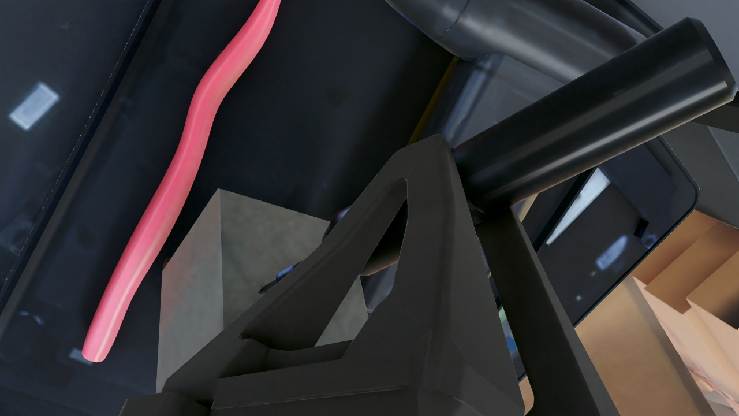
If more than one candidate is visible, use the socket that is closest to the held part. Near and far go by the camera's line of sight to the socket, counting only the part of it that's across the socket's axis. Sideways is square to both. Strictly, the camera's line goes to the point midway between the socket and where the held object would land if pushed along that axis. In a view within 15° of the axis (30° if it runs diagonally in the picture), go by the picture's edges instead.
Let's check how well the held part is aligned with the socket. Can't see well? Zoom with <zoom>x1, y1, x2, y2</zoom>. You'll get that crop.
<zoom>200, 260, 300, 360</zoom>
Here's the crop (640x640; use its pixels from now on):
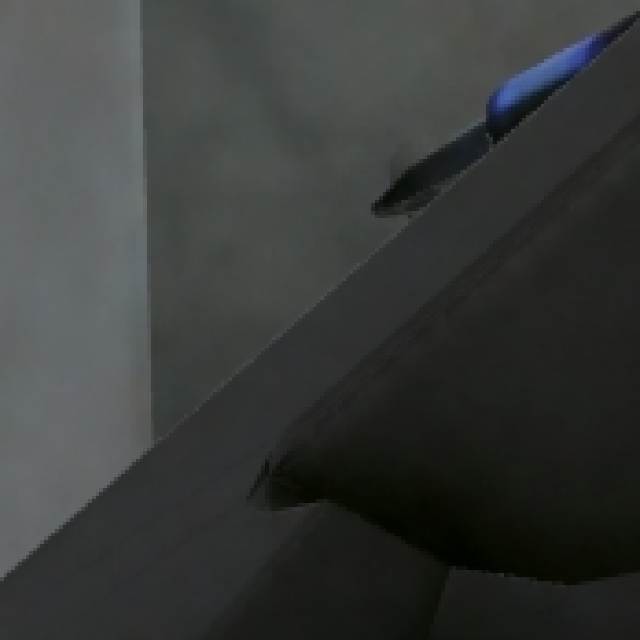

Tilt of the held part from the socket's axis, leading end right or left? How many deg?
Left, 16°

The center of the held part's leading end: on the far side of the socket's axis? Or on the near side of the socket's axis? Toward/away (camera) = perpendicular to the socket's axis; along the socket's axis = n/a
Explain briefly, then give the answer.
Leading end at [378, 210], socket at [444, 188]
Gap along the axis ≈ 1.5 mm
Pushed straight in, it lands at [363, 228]
Its miss has a component of 82.6 px to the near side
Scale that way ≈ 15.53 px/mm
Offset = 82.6 / 15.53 = 5.3 mm
So: Near side

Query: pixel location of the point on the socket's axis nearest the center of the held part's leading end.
[459, 171]

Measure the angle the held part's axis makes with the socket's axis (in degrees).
16°
